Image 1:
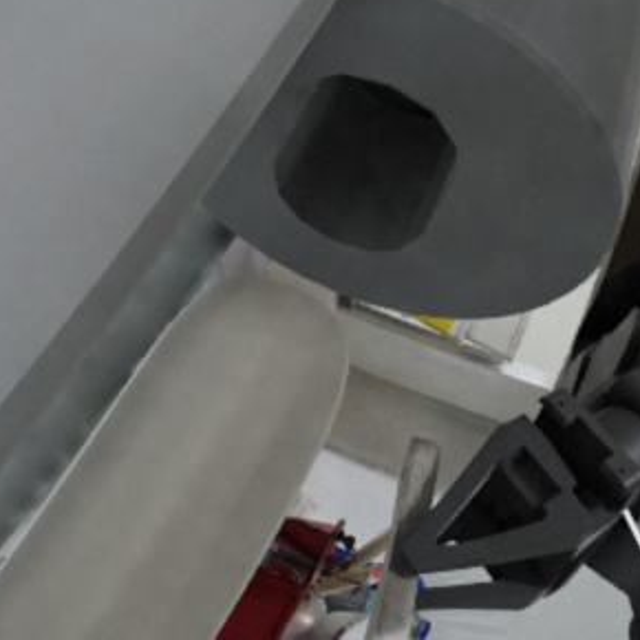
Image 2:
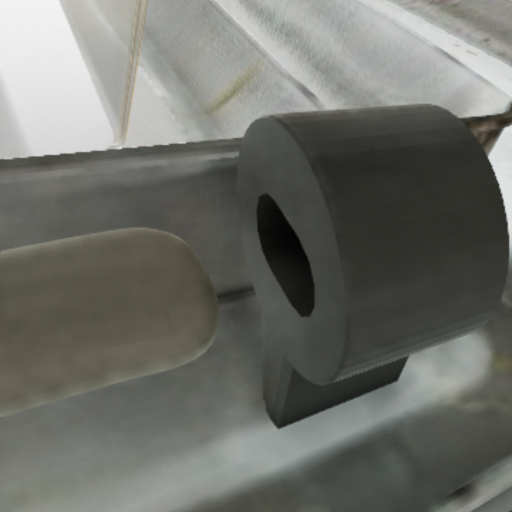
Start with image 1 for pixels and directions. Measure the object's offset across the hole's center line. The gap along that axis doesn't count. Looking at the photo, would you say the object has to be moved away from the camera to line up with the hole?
No
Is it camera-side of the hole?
No.
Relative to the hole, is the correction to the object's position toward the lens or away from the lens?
Toward the lens
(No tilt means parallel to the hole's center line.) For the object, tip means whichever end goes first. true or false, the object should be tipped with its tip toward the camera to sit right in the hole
false
